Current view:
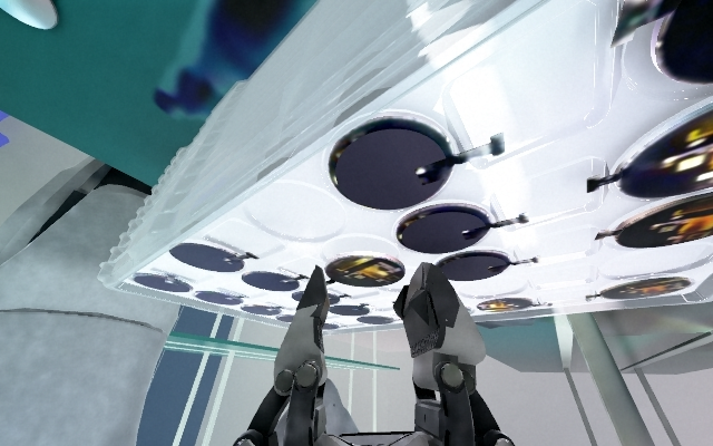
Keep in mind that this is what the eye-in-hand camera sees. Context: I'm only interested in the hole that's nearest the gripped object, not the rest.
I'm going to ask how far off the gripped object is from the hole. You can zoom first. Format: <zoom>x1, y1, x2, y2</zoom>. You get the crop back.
<zoom>310, 180, 470, 340</zoom>
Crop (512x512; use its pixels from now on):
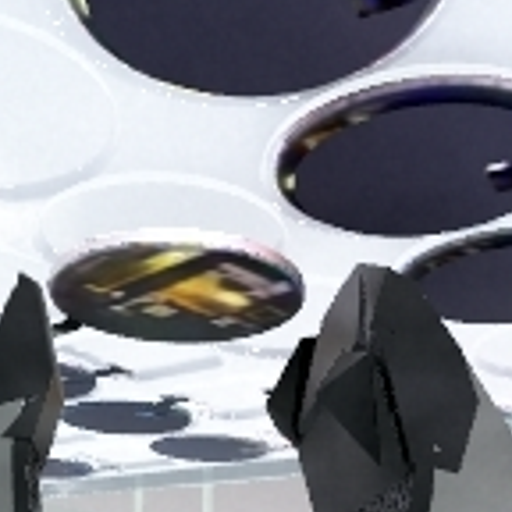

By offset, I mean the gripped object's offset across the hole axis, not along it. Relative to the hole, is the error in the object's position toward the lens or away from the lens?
Toward the lens

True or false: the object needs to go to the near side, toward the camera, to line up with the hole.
False

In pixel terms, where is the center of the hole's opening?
[160, 247]

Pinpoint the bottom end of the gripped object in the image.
[175, 285]

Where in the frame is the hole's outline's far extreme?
[159, 295]

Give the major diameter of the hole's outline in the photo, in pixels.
254

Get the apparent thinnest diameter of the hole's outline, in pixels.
111

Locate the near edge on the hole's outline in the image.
[160, 182]

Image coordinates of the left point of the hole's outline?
[33, 242]

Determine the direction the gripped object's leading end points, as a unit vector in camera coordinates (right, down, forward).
[0.04, -0.83, 0.56]

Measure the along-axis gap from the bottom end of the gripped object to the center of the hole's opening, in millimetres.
10

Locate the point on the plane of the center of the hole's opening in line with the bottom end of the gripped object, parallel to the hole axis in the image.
[177, 234]

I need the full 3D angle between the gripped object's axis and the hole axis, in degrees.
0.3
